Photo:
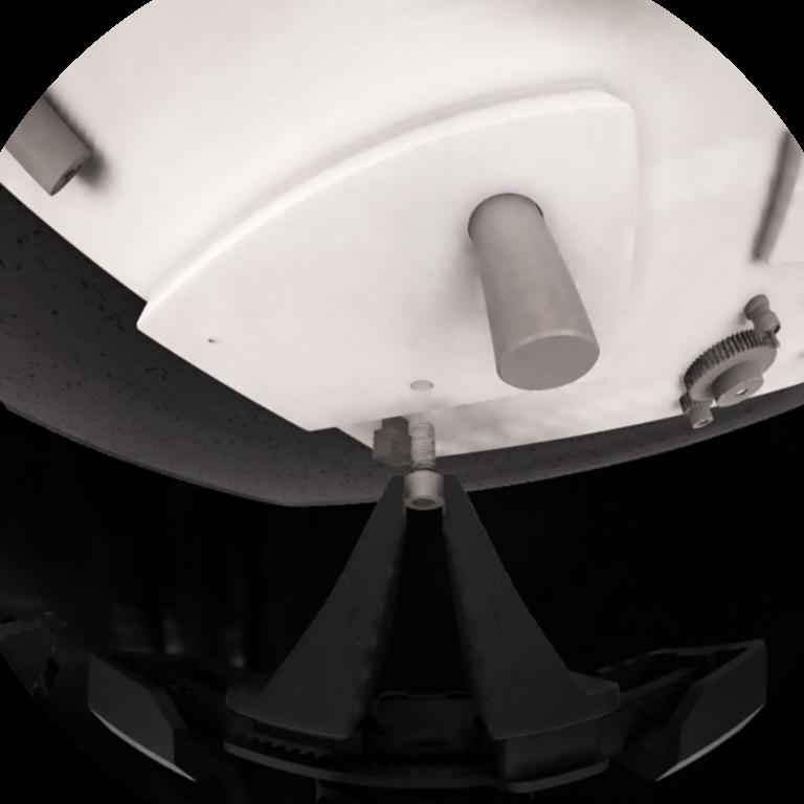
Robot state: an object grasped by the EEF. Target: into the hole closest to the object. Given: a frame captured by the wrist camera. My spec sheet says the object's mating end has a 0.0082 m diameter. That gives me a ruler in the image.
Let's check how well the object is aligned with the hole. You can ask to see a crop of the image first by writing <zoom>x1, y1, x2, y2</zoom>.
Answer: <zoom>320, 310, 530, 520</zoom>
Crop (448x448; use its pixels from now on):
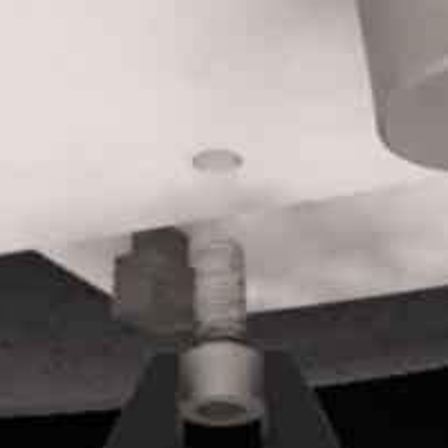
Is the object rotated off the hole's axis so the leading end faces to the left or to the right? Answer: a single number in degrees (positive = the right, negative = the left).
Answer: 0
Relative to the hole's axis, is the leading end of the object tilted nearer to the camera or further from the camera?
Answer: Further
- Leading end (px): (219, 251)
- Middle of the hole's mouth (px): (217, 162)
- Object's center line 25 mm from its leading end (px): (221, 390)
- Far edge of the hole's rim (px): (217, 174)
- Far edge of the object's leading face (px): (219, 265)
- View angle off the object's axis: 55°
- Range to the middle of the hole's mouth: 12.5 cm
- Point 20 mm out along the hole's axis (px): (218, 267)
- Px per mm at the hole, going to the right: 5.6
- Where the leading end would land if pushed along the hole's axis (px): (218, 156)
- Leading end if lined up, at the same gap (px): (218, 256)
